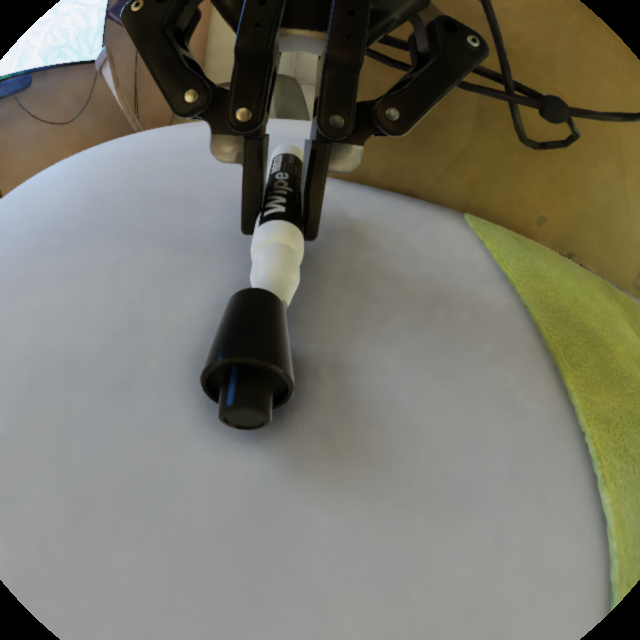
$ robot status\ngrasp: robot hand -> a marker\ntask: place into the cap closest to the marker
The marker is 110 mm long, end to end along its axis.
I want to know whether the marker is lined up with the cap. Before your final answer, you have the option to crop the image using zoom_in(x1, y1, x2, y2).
zoom_in(190, 210, 380, 400)
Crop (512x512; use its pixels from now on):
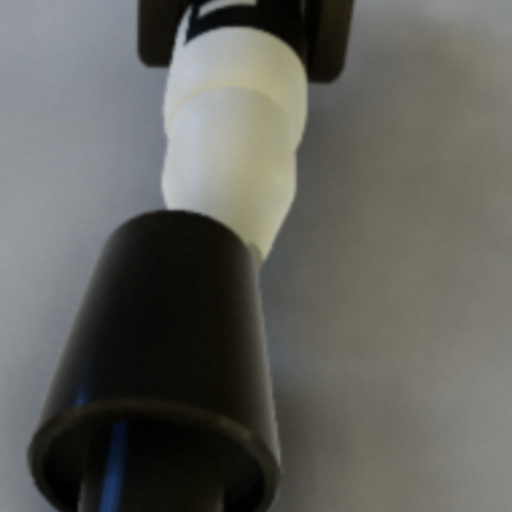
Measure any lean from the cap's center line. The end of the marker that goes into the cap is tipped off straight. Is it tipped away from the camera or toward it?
away
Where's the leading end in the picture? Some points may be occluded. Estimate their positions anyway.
(222, 259)
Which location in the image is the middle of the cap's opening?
(176, 274)
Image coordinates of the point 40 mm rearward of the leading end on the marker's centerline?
(243, 35)
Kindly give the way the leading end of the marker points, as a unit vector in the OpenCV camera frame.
[0.05, 0.79, -0.61]
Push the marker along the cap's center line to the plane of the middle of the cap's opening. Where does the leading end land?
(220, 284)
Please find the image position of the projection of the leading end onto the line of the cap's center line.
(180, 249)
